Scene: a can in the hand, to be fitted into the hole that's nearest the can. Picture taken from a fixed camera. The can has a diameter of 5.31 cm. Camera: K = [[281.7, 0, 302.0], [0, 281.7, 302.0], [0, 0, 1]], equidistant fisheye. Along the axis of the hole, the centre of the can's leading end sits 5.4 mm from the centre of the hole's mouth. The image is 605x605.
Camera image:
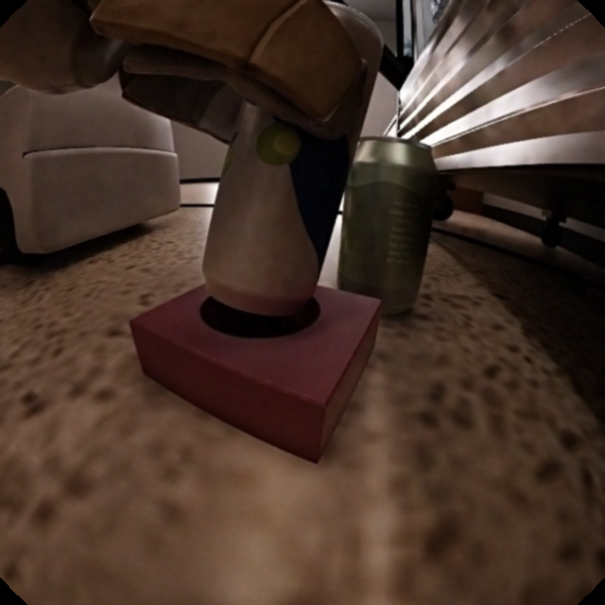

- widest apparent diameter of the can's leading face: 101 px
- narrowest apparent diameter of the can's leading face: 34 px
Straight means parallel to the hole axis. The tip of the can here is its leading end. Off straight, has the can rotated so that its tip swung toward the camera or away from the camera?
Toward the camera
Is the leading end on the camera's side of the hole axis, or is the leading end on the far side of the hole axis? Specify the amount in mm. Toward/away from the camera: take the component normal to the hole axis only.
far side, 0.6 mm
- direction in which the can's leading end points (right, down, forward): [-0.26, 0.91, 0.31]
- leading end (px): (254, 294)
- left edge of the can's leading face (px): (205, 284)
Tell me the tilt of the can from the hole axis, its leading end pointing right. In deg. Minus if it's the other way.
-13
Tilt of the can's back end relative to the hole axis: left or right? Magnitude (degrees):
right, 13°
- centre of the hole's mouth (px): (260, 305)
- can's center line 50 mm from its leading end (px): (281, 188)
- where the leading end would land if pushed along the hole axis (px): (255, 305)
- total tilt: 14°
